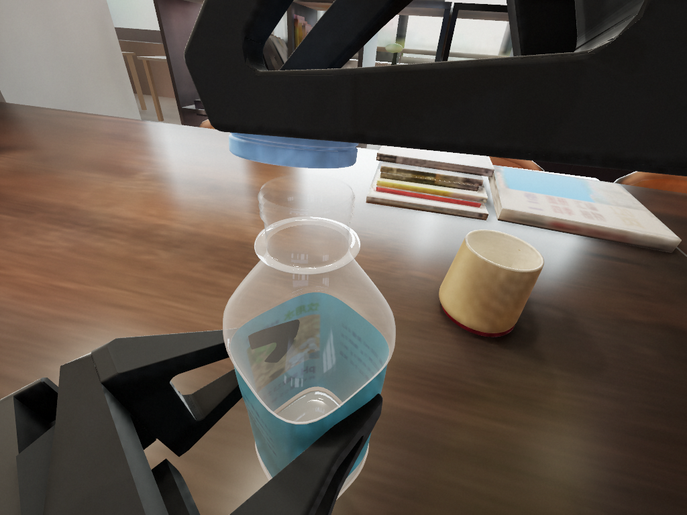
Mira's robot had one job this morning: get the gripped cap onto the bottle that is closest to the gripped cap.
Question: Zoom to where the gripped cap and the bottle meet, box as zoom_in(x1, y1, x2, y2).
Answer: zoom_in(180, 90, 410, 320)
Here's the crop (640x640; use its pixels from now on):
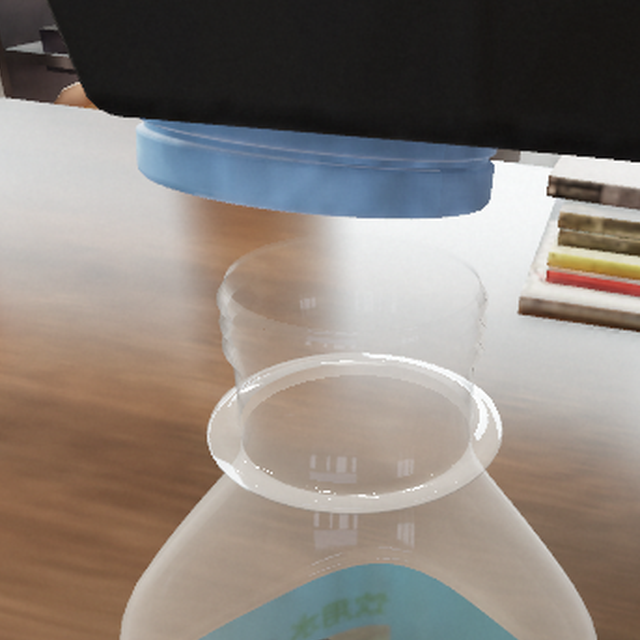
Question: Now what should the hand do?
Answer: Tilt the gripped cap's tail end 4° left and 8° to the near side, pivoting on its bottom. Shift the gripped cap 3.2 mm right and 3.0 mm to the far side. Then guide it straight on.
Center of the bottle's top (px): (356, 282)
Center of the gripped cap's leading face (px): (320, 185)
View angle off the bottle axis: 67°
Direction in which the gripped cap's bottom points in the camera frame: [-0.11, 0.89, 0.43]
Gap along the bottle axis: 10.4 mm
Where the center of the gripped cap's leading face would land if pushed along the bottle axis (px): (323, 294)
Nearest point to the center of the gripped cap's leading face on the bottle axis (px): (355, 176)
